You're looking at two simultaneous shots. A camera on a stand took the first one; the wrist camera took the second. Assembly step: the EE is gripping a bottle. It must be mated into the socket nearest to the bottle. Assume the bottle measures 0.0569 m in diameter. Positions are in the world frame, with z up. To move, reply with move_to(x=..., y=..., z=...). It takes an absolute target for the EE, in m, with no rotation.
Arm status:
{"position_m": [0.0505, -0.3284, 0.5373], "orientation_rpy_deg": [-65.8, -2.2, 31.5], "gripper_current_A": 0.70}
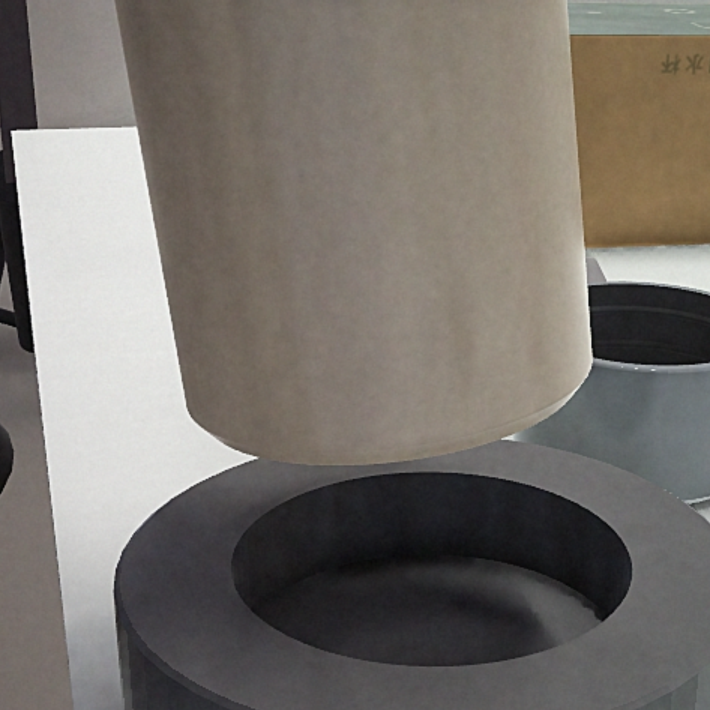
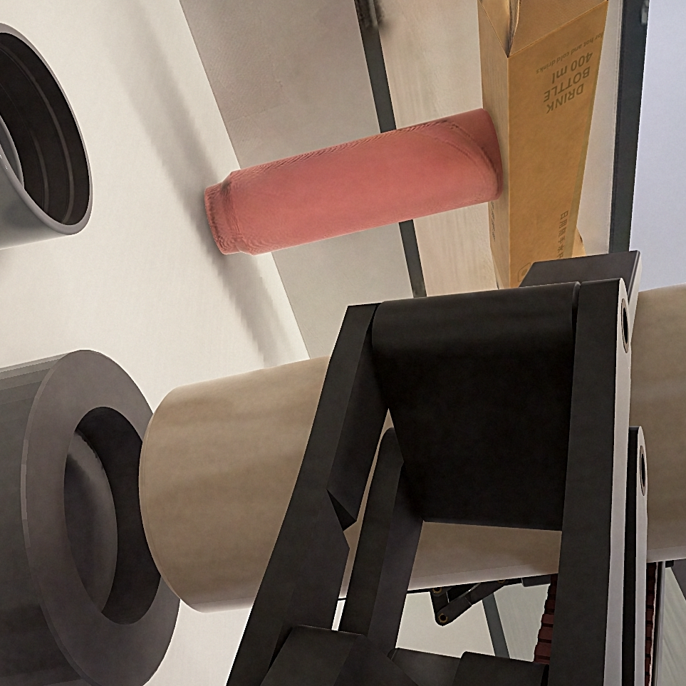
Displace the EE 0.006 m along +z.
move_to(x=0.0505, y=-0.3284, z=0.5433)
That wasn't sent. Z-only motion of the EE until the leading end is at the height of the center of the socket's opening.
move_to(x=0.0505, y=-0.3284, z=0.5138)
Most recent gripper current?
0.70 A
